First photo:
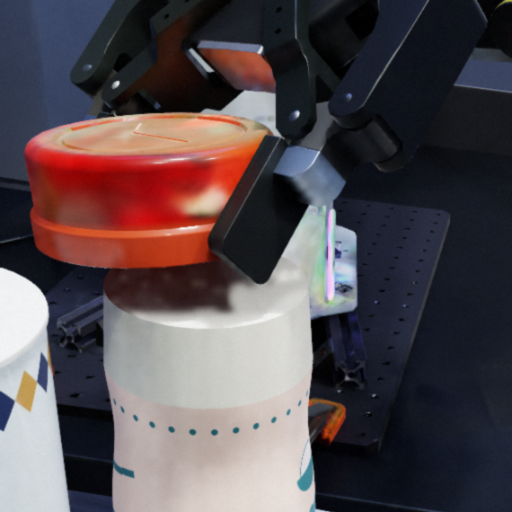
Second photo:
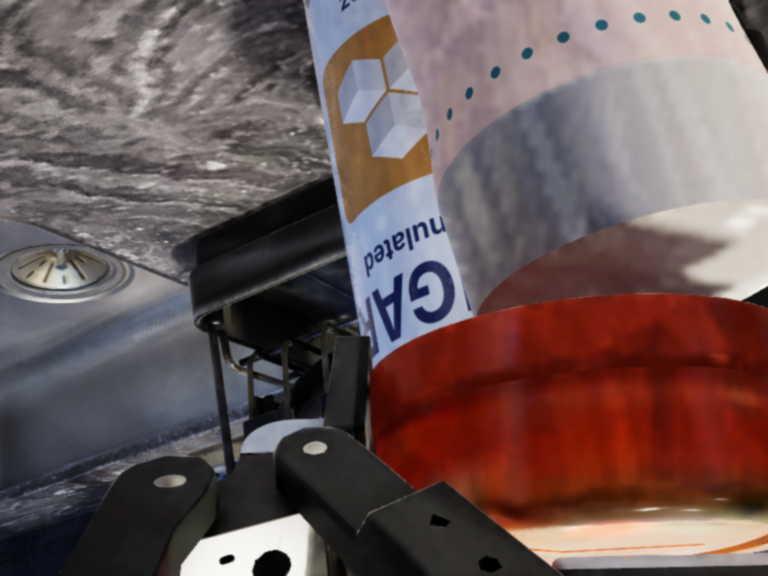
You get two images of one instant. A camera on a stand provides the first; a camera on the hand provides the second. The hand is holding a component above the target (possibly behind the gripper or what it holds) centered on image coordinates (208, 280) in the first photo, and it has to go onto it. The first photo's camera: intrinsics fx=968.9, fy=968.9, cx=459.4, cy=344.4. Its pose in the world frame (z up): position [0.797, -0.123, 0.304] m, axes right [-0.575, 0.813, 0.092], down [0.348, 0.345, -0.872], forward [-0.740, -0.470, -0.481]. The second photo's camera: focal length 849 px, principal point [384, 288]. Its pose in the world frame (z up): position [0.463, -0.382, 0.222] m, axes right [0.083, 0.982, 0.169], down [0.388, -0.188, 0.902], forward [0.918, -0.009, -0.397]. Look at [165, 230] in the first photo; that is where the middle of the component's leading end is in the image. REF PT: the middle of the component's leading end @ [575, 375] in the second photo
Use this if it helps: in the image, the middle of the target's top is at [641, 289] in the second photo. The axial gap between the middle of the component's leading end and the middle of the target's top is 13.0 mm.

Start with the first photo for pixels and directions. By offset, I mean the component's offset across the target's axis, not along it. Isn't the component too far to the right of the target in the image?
No
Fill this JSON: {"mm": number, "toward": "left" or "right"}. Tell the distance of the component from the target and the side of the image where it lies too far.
{"mm": 12.1, "toward": "left"}
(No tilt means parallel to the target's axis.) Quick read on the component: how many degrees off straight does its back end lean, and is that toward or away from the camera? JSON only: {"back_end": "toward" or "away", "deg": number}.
{"back_end": "away", "deg": 7}
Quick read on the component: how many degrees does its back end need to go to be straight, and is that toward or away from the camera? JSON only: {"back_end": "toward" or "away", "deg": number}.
{"back_end": "toward", "deg": 7}
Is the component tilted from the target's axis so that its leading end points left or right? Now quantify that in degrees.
3° right
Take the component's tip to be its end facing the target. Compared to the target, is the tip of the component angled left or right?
Right.
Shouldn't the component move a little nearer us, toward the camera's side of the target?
Yes
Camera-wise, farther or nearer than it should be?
Farther
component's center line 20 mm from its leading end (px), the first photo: [158, 167]
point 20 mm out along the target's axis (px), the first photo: [206, 221]
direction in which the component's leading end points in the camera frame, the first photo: [0.00, 0.92, 0.39]
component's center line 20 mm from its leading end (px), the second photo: [591, 486]
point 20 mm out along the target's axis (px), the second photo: [674, 392]
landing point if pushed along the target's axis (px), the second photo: [557, 310]
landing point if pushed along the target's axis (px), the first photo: [167, 268]
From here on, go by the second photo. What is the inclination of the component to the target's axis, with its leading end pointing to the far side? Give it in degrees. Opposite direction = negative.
3
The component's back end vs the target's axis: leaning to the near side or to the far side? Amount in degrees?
3° to the near side
